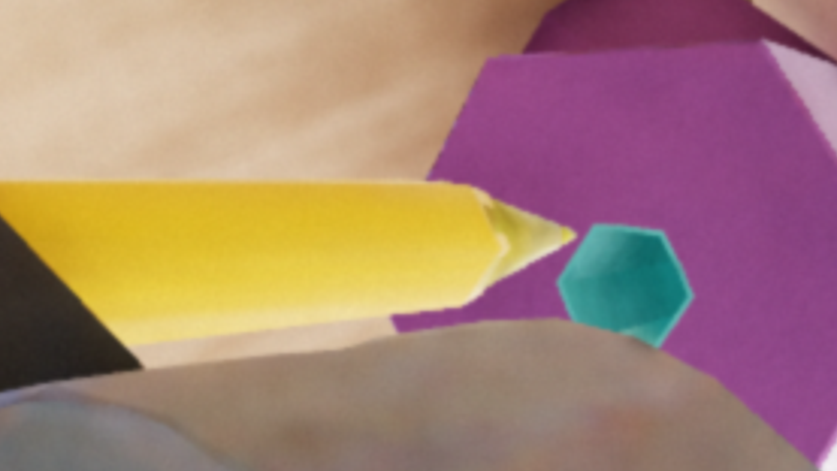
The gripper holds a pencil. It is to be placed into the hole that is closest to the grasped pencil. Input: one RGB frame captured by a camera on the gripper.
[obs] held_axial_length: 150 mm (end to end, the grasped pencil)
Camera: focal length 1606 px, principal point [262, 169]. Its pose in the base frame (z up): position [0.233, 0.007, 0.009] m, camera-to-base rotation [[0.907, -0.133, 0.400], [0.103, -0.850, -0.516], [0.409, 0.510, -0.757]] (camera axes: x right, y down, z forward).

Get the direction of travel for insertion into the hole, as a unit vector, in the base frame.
[0.78, -0.41, -0.47]
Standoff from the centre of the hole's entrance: 19.9 mm
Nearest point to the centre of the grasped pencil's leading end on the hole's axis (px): [545, 306]
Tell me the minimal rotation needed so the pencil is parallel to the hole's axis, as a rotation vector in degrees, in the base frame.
[1, 8, -4]
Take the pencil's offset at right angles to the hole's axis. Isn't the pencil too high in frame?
Yes
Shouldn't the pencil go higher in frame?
No
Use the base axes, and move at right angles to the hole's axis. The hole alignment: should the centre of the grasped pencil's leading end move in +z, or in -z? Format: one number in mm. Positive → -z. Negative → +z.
-1.2
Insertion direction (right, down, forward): [0.48, 0.00, 0.88]
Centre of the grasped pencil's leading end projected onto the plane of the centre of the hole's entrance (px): [648, 226]
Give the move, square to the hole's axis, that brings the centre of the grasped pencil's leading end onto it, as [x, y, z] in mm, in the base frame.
[-1.9, -5.1, 1.2]
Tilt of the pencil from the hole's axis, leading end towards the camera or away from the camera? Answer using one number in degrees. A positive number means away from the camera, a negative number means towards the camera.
-8
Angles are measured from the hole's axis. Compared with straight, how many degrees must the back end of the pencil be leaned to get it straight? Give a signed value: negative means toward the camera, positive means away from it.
-8°
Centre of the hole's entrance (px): [623, 289]
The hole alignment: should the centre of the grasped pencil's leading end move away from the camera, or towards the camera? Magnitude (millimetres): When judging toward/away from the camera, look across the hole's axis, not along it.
3.0 mm away
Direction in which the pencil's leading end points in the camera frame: [0.60, 0.01, 0.80]
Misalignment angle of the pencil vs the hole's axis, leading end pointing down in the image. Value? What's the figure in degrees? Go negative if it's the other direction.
2
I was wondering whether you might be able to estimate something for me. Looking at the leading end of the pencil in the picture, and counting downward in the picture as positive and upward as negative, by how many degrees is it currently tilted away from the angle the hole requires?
+2°
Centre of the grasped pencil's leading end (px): [573, 234]
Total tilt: 9°
